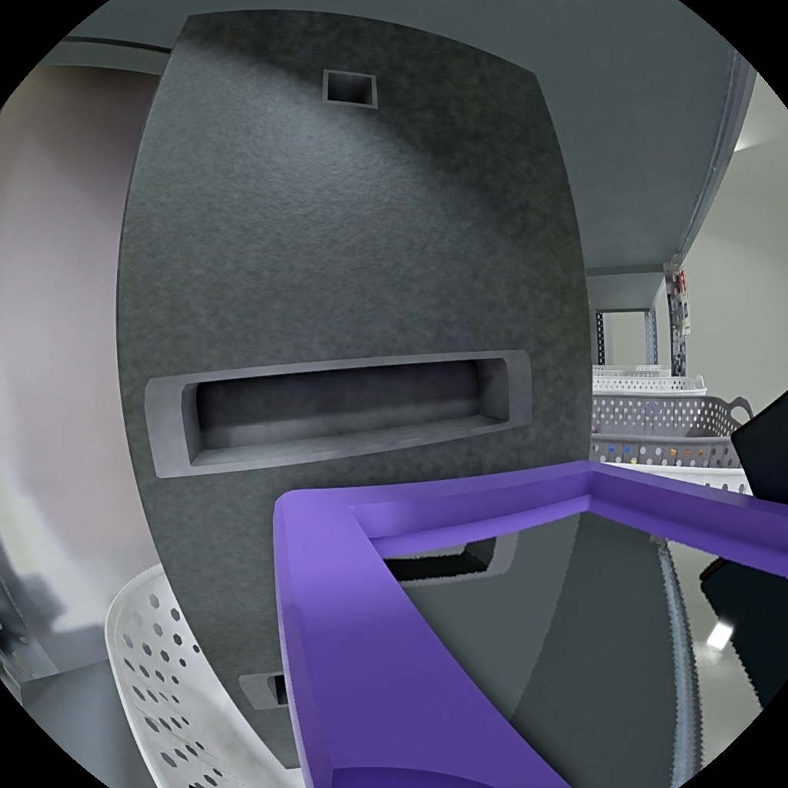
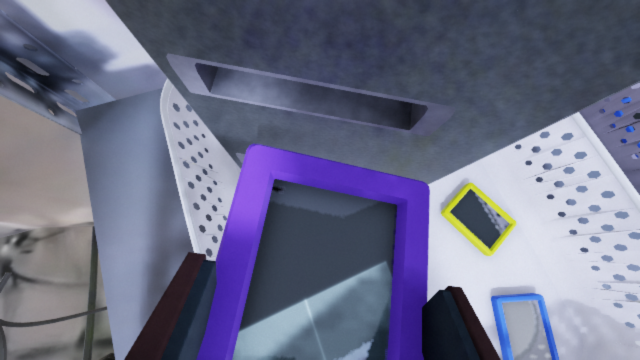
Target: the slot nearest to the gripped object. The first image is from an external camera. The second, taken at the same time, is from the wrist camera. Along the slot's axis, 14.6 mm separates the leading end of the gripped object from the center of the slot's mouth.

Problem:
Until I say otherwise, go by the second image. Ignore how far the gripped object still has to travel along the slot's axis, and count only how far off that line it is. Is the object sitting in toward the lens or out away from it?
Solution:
out
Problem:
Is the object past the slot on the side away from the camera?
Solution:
Yes
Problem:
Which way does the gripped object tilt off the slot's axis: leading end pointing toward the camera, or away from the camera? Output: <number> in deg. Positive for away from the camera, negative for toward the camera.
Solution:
3
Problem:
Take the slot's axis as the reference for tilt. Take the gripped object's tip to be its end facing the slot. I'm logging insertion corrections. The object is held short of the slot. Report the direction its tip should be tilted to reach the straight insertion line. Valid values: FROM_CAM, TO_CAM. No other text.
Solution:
TO_CAM
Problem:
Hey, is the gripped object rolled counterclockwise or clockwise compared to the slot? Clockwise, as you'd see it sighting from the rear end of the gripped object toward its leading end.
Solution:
clockwise
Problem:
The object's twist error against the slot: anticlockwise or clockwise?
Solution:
The twist error is clockwise.
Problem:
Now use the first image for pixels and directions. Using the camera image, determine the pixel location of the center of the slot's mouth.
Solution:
(365, 406)
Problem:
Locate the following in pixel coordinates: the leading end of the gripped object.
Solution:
(467, 509)
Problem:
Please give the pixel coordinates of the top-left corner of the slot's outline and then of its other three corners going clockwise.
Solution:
(178, 384), (507, 357), (509, 421), (190, 466)
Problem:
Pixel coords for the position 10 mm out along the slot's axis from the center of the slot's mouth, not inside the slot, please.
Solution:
(380, 414)
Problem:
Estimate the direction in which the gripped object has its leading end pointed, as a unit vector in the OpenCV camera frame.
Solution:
[-0.34, -0.03, 0.94]
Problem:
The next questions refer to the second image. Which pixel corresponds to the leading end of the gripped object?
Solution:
(340, 167)
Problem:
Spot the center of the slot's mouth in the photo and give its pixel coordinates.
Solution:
(311, 99)
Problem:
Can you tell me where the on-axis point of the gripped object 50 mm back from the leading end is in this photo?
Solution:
(319, 306)
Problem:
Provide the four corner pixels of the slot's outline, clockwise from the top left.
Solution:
(190, 61), (432, 106), (409, 130), (210, 93)
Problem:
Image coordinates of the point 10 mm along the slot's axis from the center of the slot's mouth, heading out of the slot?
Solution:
(306, 126)
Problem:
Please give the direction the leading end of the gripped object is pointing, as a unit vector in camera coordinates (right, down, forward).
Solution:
[0.16, -0.94, 0.31]
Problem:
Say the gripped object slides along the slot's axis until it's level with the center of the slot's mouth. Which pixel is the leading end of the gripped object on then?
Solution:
(345, 133)
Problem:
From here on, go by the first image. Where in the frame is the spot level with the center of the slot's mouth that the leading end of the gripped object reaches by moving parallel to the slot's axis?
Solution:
(433, 485)
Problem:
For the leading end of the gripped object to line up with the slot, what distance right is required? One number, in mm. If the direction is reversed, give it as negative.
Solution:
-15.9
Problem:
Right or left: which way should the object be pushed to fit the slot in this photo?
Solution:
It should be pushed to the left.
